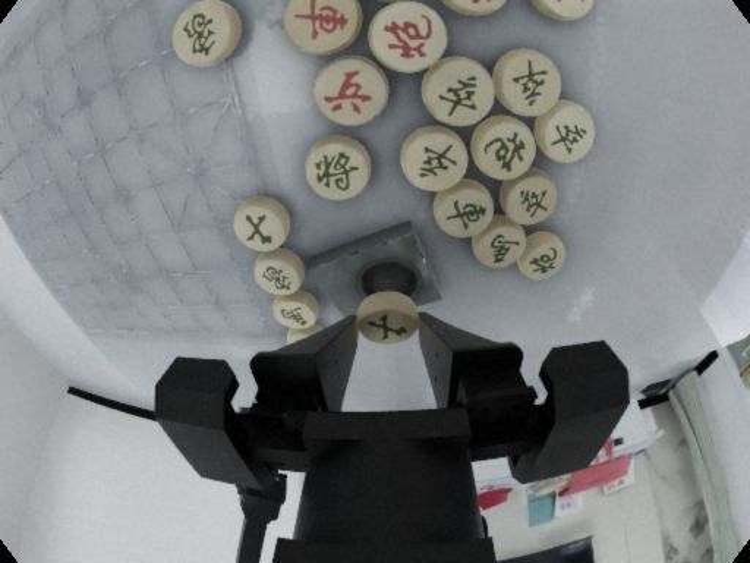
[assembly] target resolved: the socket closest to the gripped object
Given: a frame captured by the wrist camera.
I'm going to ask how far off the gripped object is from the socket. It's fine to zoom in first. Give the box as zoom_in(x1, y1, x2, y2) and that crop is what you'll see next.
zoom_in(310, 210, 460, 360)
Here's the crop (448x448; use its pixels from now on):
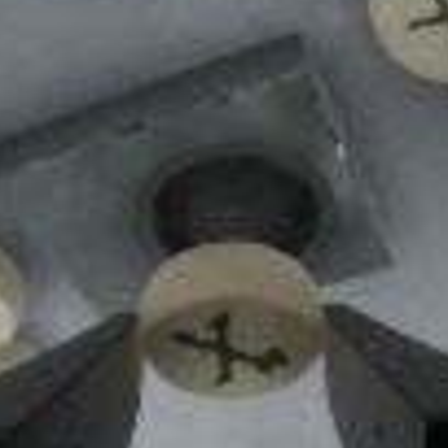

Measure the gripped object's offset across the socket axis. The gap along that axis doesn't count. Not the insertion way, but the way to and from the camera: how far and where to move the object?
5 mm farther from the camera

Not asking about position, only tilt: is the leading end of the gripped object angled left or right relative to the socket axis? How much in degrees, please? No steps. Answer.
Left, 1°

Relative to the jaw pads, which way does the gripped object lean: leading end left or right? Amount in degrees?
0°

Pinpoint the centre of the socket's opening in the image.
(235, 220)

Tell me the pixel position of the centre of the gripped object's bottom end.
(231, 299)

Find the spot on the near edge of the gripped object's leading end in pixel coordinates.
(230, 239)

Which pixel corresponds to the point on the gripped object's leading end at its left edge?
(144, 300)

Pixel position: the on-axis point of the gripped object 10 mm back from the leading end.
(231, 337)

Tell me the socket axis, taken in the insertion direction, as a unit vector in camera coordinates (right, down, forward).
[0.03, -0.69, 0.72]

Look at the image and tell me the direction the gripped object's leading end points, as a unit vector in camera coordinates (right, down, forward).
[0.02, -0.70, 0.72]

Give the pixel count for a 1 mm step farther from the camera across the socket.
3.1

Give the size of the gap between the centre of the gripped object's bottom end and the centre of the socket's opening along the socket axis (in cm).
2.9 cm

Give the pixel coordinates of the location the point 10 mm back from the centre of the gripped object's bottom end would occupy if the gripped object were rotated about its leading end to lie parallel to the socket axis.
(231, 337)

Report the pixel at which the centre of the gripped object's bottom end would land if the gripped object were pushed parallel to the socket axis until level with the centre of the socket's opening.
(230, 203)

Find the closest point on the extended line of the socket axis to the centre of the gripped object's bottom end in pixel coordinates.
(236, 315)
